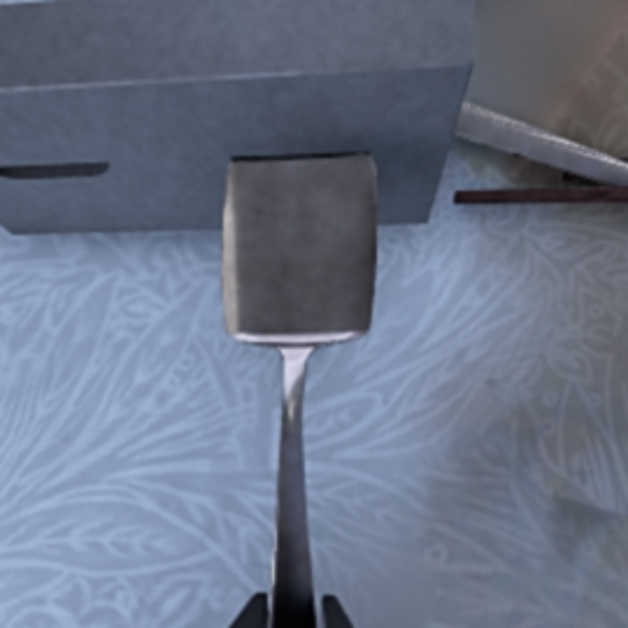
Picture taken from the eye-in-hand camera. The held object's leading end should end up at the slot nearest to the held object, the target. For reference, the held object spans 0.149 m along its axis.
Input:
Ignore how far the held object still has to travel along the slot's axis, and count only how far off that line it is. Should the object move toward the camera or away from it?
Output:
away
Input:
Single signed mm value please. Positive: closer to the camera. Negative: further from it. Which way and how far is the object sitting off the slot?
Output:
16
